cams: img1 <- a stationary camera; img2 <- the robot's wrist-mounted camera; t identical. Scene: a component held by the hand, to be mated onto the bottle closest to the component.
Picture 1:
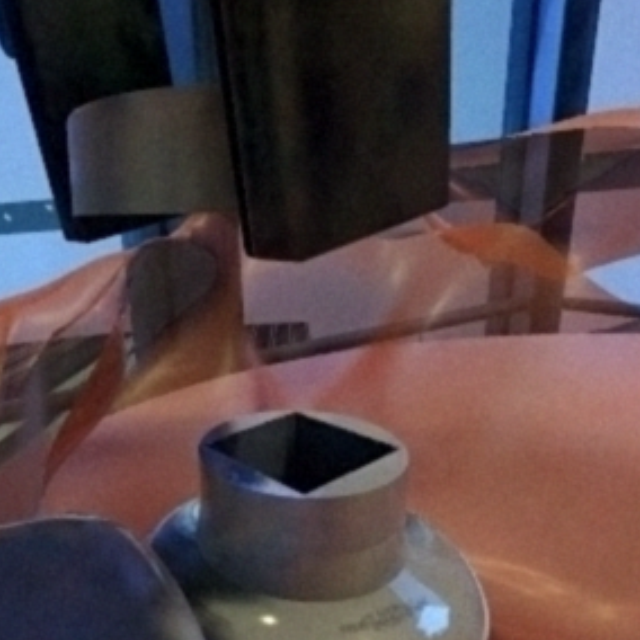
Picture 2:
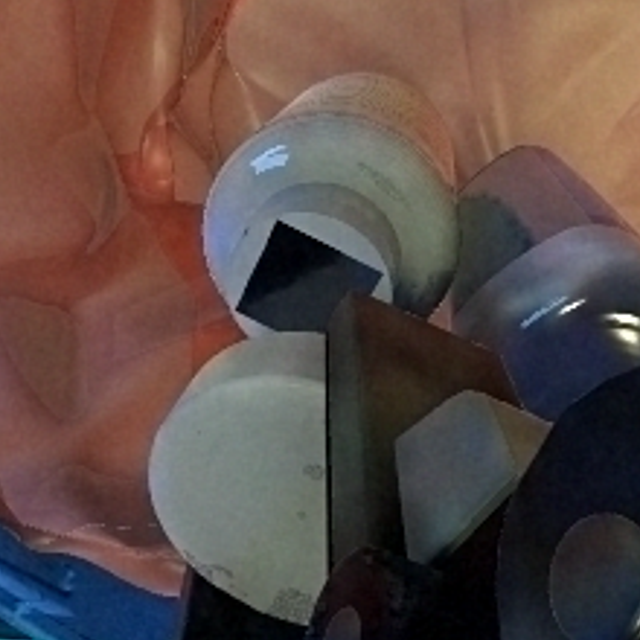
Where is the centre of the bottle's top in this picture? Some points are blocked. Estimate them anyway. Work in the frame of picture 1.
(298,446)
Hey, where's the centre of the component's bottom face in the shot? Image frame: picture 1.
(226,211)
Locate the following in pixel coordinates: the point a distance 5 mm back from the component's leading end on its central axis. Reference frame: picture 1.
(226,170)
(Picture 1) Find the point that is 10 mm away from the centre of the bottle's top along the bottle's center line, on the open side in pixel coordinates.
(299,384)
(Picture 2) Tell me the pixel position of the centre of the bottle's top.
(305,292)
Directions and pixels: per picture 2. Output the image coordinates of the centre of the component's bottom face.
(311,458)
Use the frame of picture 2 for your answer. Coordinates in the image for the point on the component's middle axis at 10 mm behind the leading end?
(295,509)
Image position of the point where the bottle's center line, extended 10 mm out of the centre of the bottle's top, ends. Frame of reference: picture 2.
(294,318)
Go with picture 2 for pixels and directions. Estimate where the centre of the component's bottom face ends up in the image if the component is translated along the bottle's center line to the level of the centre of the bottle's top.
(344,333)
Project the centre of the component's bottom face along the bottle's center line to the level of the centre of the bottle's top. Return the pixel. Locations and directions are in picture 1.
(233,456)
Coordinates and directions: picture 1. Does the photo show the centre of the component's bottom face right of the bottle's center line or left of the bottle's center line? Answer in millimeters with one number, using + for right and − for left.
-9.9
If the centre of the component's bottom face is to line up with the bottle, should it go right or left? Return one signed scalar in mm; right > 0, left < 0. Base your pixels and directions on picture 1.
+9.9
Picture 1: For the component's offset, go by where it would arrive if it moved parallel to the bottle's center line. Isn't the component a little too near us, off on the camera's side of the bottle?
Yes
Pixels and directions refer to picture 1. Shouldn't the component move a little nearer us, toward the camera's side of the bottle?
No
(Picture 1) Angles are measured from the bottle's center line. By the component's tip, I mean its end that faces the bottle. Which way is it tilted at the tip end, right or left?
left
